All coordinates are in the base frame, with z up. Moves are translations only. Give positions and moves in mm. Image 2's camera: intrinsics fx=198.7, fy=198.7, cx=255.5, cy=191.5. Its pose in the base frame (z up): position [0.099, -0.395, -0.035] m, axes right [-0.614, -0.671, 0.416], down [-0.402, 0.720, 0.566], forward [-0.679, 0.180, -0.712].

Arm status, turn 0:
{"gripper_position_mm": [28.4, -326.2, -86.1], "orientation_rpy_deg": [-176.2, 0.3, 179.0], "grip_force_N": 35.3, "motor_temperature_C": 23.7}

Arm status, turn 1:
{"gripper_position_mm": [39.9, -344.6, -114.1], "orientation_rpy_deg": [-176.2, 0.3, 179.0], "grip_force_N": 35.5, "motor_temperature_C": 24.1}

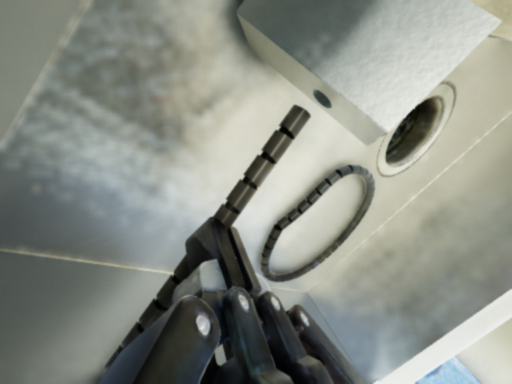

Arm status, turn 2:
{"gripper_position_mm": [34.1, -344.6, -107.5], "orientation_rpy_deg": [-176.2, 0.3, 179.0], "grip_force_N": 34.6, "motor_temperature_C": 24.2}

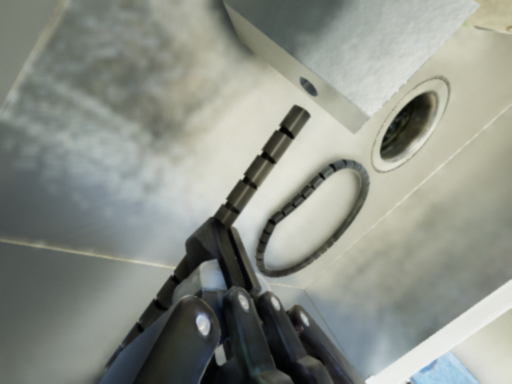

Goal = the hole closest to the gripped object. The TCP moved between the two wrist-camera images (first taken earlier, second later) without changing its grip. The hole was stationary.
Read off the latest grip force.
34.6 N
